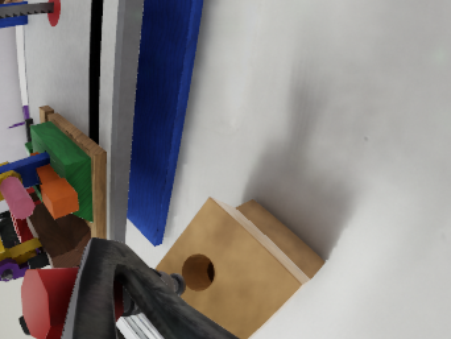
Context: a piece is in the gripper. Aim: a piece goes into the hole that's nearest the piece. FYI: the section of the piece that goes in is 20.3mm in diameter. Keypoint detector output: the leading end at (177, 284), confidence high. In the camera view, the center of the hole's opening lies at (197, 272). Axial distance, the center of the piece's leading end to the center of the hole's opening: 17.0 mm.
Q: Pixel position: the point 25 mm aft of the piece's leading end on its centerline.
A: (142, 290)
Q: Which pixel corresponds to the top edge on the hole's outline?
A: (196, 253)
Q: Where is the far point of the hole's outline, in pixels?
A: (181, 274)
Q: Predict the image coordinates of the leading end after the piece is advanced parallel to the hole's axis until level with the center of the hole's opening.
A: (193, 282)
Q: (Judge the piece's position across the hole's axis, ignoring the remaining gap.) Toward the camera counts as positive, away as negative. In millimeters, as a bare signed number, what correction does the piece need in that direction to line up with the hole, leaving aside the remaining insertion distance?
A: 3.0
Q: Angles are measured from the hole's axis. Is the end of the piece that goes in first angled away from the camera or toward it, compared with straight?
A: toward
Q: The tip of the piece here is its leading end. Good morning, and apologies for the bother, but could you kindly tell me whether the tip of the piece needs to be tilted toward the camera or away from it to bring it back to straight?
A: Away
